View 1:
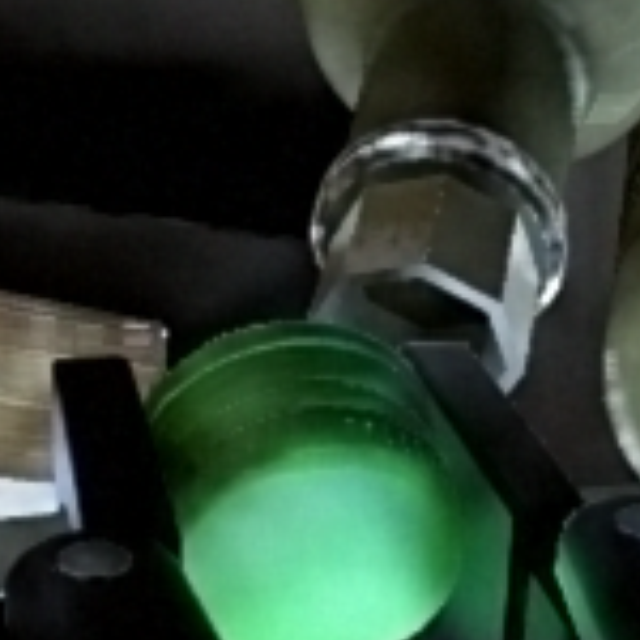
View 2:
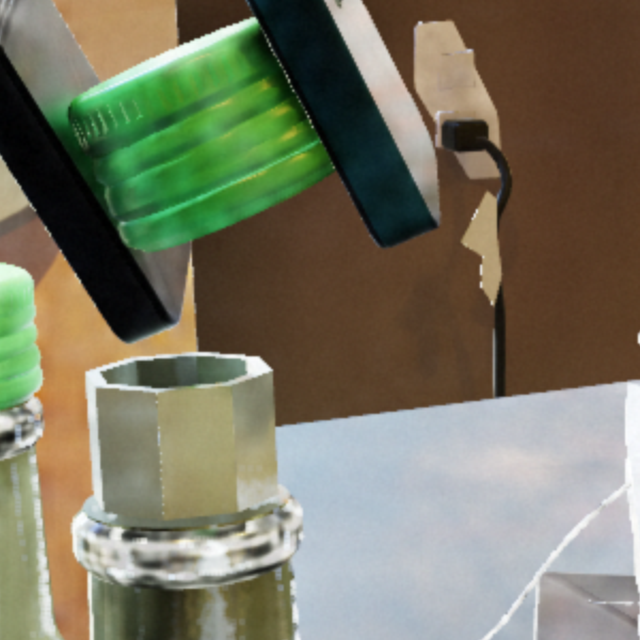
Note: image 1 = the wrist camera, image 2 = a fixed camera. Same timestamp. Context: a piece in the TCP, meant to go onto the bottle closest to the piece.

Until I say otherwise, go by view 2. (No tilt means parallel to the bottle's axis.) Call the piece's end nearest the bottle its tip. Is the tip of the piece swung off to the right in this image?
Yes.
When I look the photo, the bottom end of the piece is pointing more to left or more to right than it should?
right
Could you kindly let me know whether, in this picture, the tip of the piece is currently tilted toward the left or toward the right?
The tip is tilted toward the right.
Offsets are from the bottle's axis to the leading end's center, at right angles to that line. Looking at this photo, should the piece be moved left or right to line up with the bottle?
It should be moved left.
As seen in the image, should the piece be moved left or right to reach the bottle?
Left
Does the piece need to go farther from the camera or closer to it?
Farther from the camera, by 6.5 mm.
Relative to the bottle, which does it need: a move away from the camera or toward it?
away
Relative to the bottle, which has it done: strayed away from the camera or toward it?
toward
